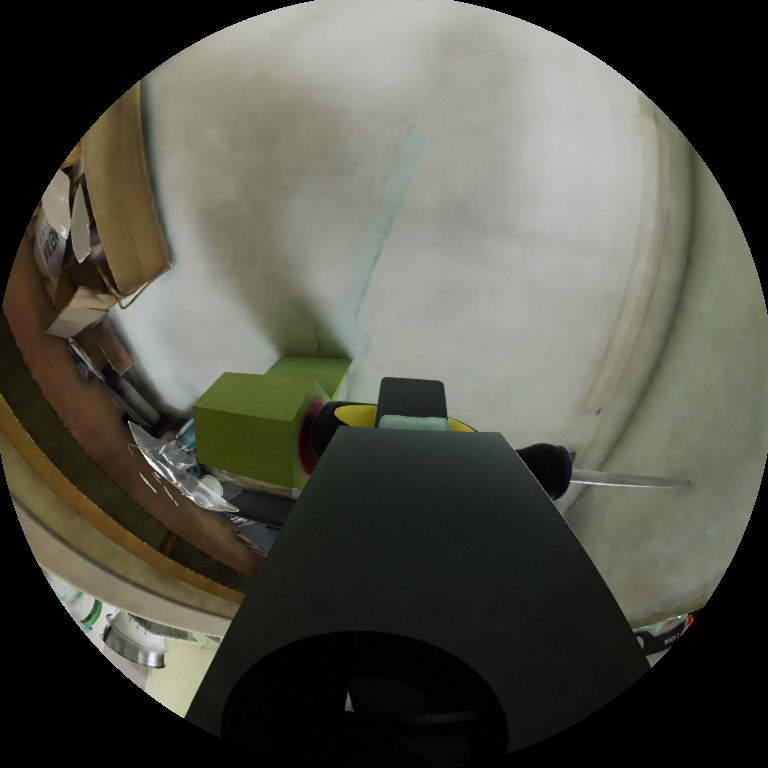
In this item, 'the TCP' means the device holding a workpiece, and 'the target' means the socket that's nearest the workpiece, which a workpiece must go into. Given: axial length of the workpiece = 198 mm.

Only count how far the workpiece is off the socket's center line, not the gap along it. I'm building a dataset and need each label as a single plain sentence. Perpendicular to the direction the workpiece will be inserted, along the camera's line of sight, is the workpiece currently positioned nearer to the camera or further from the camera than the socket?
It is positioned nearer to the camera.

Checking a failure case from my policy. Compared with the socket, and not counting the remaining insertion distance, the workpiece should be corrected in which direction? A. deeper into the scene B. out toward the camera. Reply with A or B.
A

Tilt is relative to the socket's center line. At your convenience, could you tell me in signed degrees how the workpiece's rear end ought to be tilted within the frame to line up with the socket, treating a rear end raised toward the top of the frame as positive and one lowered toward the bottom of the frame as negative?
+6.8°

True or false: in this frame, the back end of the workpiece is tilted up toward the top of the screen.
False

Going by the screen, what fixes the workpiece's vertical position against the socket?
Bring it lower

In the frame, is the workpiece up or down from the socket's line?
It's up from the line in the frame.

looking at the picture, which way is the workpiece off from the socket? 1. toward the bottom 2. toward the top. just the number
2
